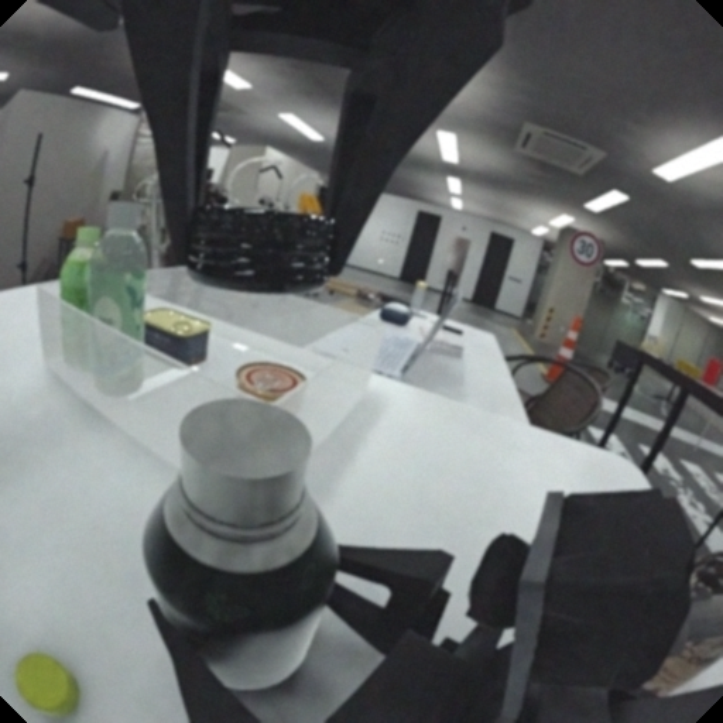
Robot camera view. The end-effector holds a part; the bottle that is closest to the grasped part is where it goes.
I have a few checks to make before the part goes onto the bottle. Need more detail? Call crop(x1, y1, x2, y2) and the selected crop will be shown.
crop(10, 100, 450, 540)
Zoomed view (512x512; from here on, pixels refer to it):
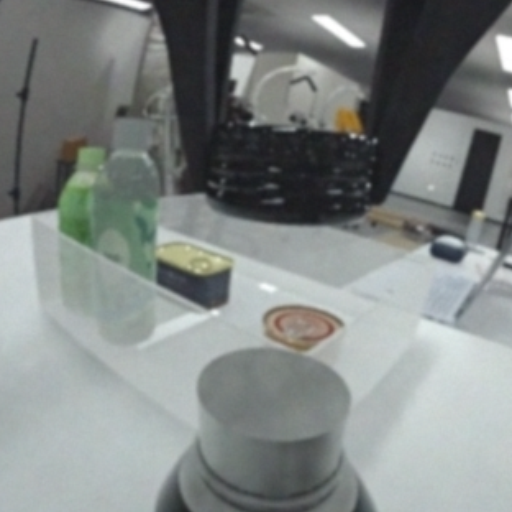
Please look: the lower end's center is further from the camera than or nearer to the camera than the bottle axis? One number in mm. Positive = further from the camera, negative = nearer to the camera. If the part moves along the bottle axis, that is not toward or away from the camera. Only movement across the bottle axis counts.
+21
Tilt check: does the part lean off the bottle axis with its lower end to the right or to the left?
right
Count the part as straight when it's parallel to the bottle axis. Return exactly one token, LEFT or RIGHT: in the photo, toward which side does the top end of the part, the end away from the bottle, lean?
LEFT
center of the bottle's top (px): (274, 386)
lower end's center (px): (287, 208)
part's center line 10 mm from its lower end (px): (292, 165)
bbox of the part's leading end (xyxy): [206, 194, 368, 229]
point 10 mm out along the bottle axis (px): (278, 346)
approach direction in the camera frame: [-0.24, 0.91, 0.34]
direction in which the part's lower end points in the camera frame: [-0.17, 0.91, 0.38]
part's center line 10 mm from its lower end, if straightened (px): (295, 166)
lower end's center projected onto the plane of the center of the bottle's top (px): (270, 338)
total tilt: 4 deg
